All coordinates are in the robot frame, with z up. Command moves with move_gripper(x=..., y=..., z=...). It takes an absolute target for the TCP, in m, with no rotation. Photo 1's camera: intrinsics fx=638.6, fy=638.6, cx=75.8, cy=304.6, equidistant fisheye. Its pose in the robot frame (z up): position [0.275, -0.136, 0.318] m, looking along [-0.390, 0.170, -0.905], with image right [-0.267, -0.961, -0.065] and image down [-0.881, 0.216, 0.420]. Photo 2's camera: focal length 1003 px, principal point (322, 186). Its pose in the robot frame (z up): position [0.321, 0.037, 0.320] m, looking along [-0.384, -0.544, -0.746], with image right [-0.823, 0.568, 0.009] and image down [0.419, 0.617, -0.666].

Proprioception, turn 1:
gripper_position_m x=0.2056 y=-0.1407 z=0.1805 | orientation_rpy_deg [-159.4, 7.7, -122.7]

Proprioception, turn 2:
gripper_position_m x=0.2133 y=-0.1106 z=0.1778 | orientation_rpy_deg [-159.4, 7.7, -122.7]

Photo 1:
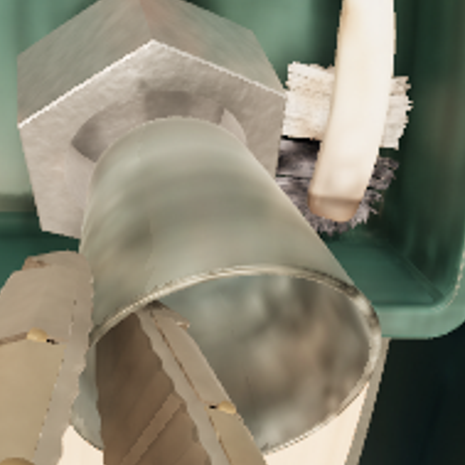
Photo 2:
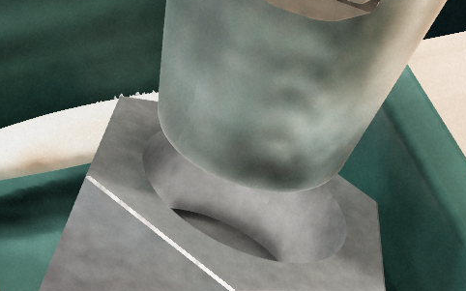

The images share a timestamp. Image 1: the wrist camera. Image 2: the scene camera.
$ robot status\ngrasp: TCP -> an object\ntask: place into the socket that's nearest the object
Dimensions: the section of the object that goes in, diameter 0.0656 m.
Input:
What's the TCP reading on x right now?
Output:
0.2133 m

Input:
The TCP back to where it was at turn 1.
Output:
move_gripper(x=0.2056, y=-0.1407, z=0.1805)

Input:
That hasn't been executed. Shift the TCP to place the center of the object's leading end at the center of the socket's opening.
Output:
move_gripper(x=0.2171, y=-0.1076, z=0.1600)
